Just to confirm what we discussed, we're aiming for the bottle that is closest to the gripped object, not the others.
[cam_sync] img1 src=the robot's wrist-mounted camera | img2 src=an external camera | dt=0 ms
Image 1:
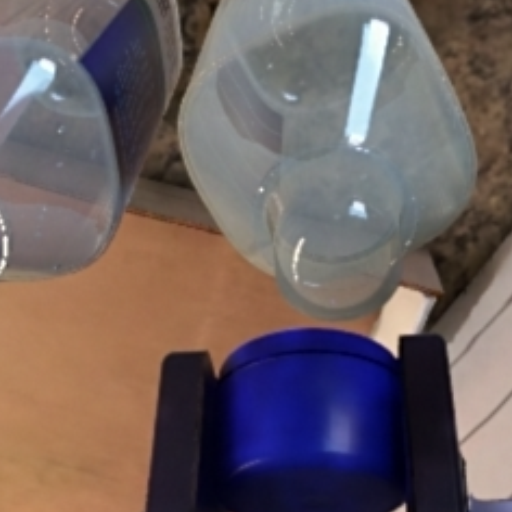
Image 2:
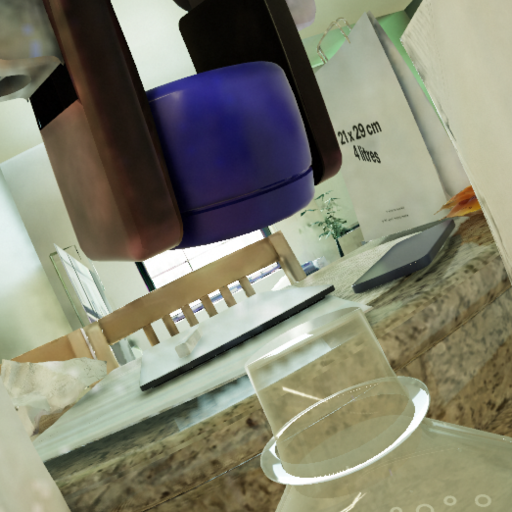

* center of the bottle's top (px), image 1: (338, 271)
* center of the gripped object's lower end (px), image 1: (310, 374)
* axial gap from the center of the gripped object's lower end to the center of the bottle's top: 23.5 mm
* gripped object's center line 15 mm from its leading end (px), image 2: (201, 127)
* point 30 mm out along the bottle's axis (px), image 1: (347, 380)
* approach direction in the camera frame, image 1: [0.01, -0.36, 0.93]
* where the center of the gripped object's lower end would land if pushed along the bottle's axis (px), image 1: (309, 290)
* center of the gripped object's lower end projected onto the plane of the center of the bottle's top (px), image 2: (294, 350)
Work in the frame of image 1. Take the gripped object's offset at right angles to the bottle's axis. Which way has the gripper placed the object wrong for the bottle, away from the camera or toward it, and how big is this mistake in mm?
Away from the camera, 4.0 mm.
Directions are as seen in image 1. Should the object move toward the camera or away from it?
toward
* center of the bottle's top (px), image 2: (301, 337)
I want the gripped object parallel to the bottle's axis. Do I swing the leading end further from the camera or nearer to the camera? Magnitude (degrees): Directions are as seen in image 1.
19° further
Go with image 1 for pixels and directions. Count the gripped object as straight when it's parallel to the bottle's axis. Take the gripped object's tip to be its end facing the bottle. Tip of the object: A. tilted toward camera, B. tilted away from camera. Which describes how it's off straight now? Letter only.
A
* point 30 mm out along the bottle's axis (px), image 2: (224, 182)
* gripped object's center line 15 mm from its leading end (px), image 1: (312, 461)
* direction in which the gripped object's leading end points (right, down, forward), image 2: [0.29, 0.92, 0.25]
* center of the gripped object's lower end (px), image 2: (228, 218)
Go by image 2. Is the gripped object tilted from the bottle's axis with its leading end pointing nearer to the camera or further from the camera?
further
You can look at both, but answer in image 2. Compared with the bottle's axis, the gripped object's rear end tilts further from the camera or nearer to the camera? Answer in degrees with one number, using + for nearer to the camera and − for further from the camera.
16
